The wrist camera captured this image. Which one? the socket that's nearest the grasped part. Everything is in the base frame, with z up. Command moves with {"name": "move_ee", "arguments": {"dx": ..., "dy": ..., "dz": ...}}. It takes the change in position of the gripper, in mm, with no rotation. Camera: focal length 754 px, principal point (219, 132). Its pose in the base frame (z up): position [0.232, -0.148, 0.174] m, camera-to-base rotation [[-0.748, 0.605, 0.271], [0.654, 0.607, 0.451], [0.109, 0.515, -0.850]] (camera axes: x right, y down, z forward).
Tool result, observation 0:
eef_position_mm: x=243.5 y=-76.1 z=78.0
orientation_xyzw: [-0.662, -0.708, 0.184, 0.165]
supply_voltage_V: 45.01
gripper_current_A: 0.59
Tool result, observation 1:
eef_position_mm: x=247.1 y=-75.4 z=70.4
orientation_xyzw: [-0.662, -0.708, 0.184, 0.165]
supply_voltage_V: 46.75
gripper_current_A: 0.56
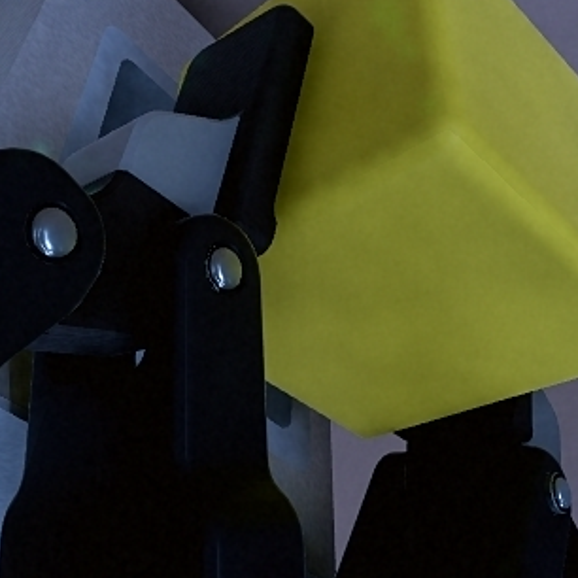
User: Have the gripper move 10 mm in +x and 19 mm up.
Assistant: {"name": "move_ee", "arguments": {"dx": 10.0, "dy": 0.0, "dz": 19.0}}
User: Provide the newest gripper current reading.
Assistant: 0.56 A
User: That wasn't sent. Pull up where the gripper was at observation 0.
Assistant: x=243.5 y=-76.1 z=78.0
